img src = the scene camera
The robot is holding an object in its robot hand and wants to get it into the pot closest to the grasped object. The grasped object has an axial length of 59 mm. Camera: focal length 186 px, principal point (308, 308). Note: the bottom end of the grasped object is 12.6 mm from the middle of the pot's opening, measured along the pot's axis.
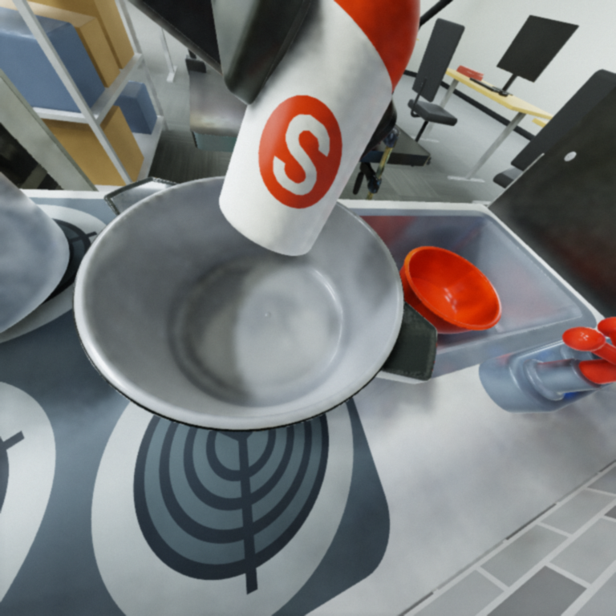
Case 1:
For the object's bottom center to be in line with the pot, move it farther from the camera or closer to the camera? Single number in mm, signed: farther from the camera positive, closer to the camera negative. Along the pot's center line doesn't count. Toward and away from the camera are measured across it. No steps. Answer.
-1.6
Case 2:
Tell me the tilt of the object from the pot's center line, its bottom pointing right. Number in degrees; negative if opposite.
-22
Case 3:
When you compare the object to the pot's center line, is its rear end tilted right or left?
right
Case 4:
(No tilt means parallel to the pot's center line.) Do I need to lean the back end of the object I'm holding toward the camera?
Yes.
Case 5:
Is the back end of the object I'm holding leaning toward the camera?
No.
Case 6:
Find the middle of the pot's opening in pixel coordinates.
(267, 255)
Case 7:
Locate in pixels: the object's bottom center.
(268, 227)
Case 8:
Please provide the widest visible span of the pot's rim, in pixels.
313 px
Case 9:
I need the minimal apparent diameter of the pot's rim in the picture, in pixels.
239 px
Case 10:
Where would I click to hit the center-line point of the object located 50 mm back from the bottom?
(357, 20)
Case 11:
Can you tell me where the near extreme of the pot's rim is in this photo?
(268, 416)
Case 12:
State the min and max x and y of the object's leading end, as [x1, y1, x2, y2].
[218, 199, 307, 258]
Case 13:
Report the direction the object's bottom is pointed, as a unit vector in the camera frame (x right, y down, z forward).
[-0.51, 0.64, 0.58]
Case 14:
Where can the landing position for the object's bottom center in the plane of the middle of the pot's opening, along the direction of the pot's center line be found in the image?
(268, 253)
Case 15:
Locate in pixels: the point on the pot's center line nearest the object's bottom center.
(267, 230)
